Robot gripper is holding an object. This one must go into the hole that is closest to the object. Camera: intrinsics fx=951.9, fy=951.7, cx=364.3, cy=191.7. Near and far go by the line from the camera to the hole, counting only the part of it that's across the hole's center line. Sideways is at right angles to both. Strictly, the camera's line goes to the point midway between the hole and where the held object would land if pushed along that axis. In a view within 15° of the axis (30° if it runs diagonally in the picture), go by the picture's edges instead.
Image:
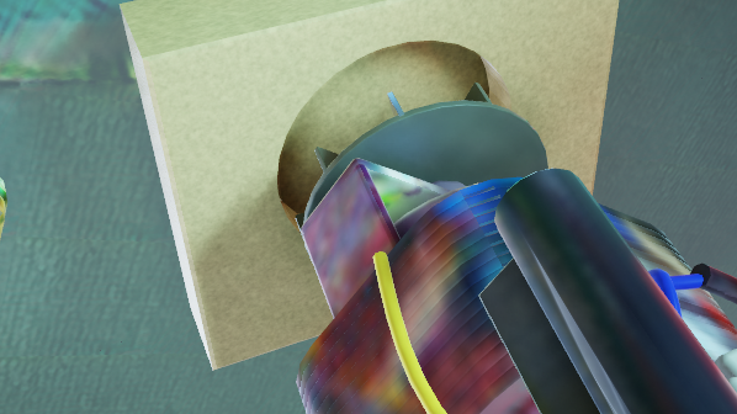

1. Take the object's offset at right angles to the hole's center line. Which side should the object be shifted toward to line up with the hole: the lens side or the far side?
the lens side
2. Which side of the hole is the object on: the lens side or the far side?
the far side
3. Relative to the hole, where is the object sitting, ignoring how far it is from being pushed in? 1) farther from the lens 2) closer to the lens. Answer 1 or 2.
1
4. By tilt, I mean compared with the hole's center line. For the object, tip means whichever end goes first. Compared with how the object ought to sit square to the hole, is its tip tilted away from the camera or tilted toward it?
Toward it
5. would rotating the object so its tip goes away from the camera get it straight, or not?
yes
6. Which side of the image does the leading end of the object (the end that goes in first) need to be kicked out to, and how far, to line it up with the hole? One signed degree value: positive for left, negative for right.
6.0°
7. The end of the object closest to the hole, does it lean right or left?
It leans right.
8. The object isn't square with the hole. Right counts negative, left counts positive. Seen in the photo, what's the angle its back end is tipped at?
6.0°
